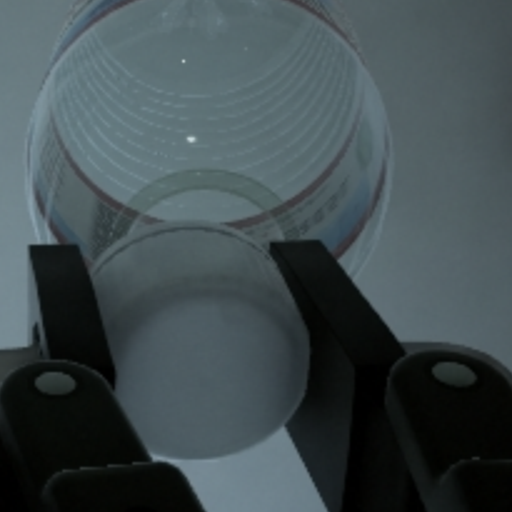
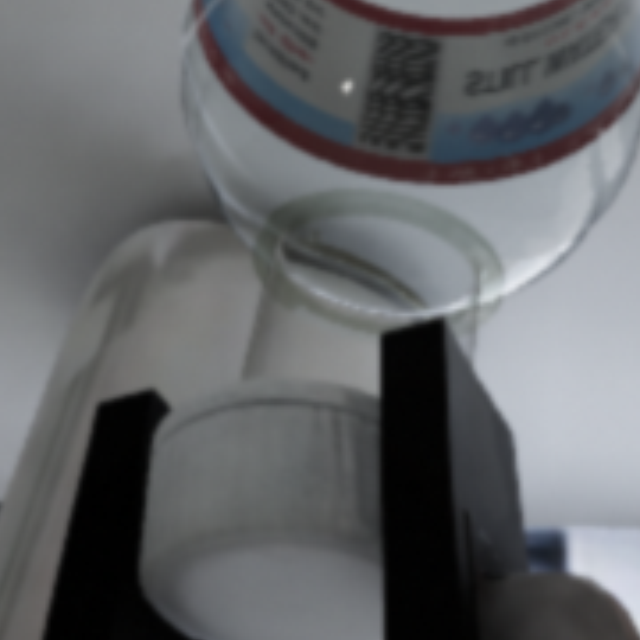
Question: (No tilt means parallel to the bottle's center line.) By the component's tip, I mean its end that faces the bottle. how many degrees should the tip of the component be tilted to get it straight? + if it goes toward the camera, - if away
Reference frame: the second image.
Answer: +6°
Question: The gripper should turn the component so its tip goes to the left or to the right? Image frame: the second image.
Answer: So the tip goes to the right.
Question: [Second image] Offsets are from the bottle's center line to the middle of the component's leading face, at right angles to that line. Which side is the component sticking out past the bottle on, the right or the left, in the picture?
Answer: left
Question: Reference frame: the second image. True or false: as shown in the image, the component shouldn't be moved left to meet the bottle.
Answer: True
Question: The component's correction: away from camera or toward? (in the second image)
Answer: Away from the camera.
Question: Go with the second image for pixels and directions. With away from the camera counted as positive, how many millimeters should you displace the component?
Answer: 2.1 mm
